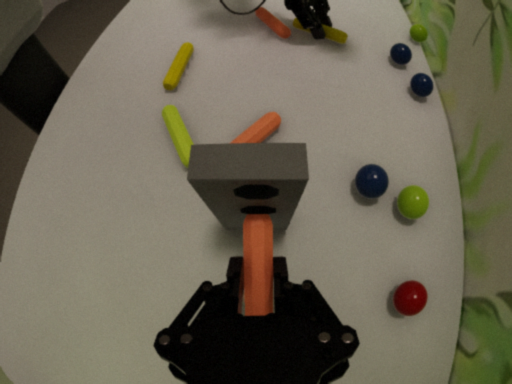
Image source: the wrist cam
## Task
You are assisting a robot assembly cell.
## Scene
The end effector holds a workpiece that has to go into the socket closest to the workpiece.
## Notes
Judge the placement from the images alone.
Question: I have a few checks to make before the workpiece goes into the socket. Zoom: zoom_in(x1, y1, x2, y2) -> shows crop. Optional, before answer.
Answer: zoom_in(160, 170, 320, 330)
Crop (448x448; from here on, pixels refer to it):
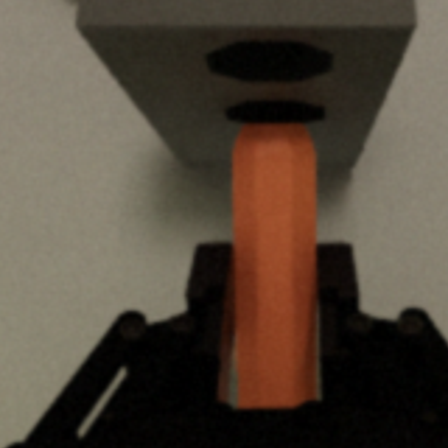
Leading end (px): [273, 123]
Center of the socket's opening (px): [275, 113]
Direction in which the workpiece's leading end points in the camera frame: [-0.01, -1.00, 0.09]
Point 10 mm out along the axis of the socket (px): [274, 155]
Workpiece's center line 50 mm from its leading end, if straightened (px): [272, 344]
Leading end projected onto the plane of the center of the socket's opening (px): [273, 111]
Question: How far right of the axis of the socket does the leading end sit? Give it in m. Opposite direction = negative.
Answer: -0.0003
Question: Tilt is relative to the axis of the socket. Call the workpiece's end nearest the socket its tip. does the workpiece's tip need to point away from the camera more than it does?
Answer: yes
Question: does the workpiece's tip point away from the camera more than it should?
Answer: no
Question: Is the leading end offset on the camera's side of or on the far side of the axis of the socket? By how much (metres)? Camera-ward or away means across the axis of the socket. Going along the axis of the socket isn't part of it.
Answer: Unclear from this view: somewhere between 0.0110 m to the camera's side and 0.0000 m. A closer look or another angle would help.
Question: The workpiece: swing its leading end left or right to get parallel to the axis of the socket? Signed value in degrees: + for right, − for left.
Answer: 1
